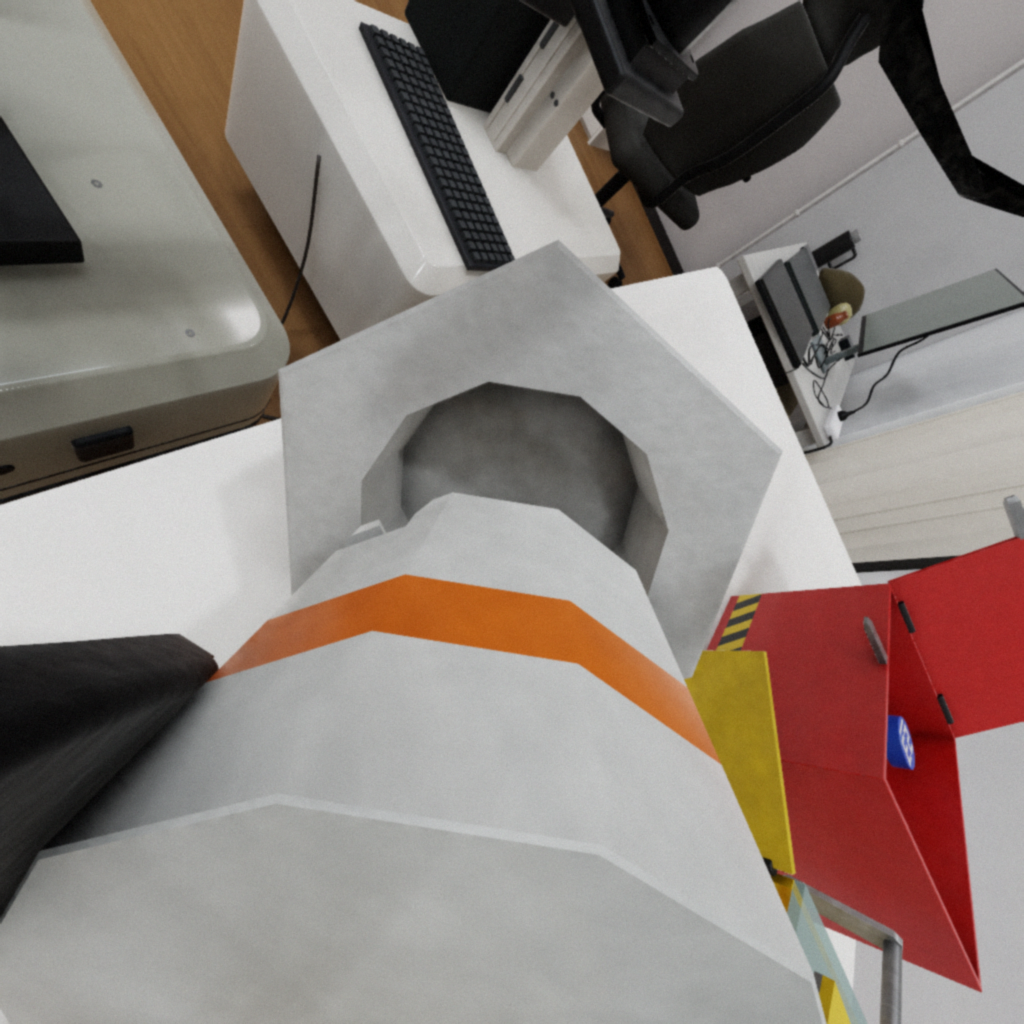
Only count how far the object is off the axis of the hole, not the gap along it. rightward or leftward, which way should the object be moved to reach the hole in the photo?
rightward
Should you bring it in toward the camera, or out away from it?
In toward the camera
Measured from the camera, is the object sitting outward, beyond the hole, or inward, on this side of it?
Outward
